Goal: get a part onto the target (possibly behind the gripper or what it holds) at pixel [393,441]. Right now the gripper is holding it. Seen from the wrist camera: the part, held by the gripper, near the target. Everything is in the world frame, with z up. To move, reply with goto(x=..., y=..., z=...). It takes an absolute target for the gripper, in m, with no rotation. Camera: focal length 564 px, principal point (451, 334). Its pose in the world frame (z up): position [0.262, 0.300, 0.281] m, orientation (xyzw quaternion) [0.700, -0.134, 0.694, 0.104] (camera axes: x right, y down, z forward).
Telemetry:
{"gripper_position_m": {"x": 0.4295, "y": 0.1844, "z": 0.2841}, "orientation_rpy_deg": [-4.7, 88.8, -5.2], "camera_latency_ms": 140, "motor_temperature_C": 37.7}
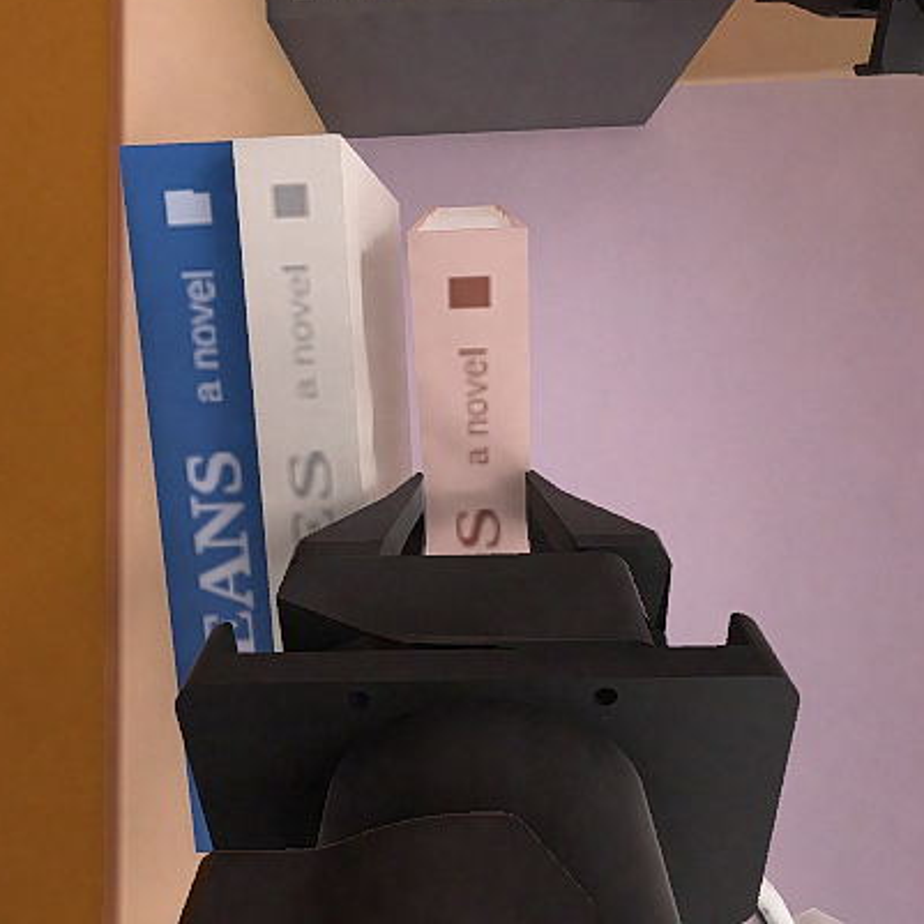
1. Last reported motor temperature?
37.7 C
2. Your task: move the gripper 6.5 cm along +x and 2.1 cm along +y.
goto(x=0.4945, y=0.2054, z=0.2841)
